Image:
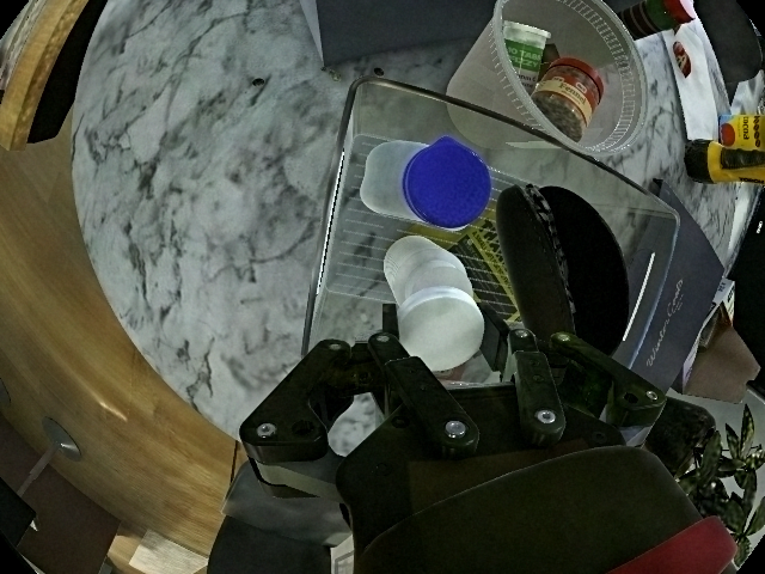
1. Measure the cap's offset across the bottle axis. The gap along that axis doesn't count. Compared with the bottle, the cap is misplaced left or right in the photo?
Left
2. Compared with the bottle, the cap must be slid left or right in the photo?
Right
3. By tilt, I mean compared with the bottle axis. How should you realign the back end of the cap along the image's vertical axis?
Tilt it up
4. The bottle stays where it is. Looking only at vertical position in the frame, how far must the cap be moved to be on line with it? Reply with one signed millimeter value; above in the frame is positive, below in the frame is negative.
+4 mm
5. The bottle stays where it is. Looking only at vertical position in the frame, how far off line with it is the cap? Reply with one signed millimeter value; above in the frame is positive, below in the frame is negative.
-4 mm
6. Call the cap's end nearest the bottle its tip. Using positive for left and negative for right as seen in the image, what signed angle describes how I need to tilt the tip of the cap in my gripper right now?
5.5°
